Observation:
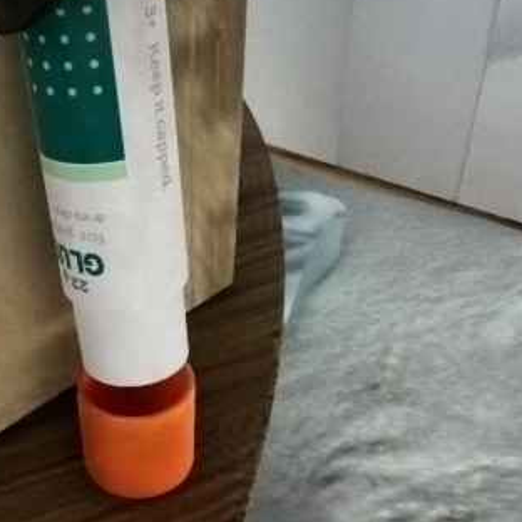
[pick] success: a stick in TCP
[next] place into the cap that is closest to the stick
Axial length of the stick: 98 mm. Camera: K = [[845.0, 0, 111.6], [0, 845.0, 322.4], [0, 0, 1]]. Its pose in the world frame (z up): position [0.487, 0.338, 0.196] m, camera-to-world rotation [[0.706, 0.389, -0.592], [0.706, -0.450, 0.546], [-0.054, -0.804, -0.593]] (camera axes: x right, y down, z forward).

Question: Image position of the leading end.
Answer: (135, 355)
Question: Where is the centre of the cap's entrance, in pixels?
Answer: (135, 379)
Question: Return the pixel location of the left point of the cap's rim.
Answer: (80, 382)
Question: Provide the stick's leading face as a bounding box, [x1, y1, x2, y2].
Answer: [83, 326, 188, 386]
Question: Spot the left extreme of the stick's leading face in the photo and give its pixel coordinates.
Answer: (83, 360)
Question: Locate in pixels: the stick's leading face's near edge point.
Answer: (136, 386)
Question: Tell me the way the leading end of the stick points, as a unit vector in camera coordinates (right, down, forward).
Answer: [0.12, 0.84, 0.52]
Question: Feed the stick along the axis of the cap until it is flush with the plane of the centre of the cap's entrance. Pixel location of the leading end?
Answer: (136, 370)
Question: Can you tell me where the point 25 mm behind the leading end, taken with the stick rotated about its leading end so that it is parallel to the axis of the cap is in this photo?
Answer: (130, 259)
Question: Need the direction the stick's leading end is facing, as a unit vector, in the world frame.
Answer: [0.11, -0.01, -0.99]
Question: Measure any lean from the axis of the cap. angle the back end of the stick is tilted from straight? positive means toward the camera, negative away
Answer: -5°
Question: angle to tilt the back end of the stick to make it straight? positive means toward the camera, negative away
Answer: +5°
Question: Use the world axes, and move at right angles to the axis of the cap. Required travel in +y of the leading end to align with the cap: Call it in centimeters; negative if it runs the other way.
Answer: -0.24
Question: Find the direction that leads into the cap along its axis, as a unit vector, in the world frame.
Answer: [0.00, 0.00, -1.00]
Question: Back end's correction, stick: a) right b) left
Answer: a
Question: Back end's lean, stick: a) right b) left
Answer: b
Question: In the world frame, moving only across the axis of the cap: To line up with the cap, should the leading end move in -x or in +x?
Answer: +x
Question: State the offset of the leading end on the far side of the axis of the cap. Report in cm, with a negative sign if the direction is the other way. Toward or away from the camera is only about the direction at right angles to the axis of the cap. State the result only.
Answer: +0.31
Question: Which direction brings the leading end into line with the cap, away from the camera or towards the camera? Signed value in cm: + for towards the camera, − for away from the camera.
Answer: +0.31
